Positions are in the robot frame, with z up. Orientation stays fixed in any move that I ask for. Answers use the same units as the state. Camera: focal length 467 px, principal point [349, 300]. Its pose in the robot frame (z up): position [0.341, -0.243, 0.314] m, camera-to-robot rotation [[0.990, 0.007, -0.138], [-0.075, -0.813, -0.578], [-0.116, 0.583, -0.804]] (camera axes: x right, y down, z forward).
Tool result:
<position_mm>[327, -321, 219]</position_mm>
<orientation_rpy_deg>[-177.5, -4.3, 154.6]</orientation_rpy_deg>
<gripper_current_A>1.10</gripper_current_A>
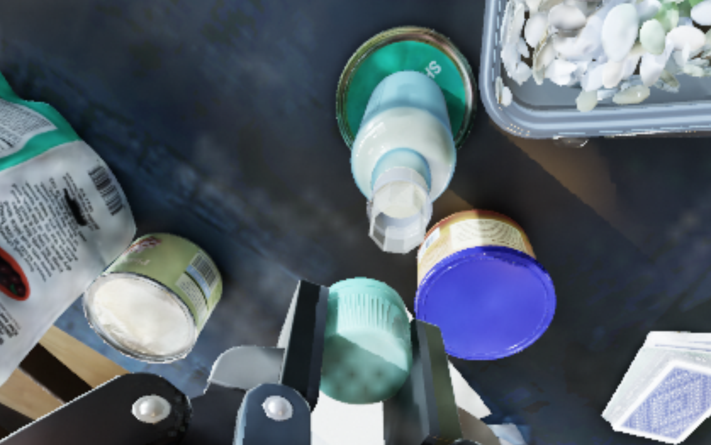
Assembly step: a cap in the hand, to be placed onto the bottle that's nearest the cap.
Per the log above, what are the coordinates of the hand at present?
[327, -321, 219]
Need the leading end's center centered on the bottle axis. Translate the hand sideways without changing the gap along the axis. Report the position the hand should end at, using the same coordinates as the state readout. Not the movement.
[336, -319, 219]
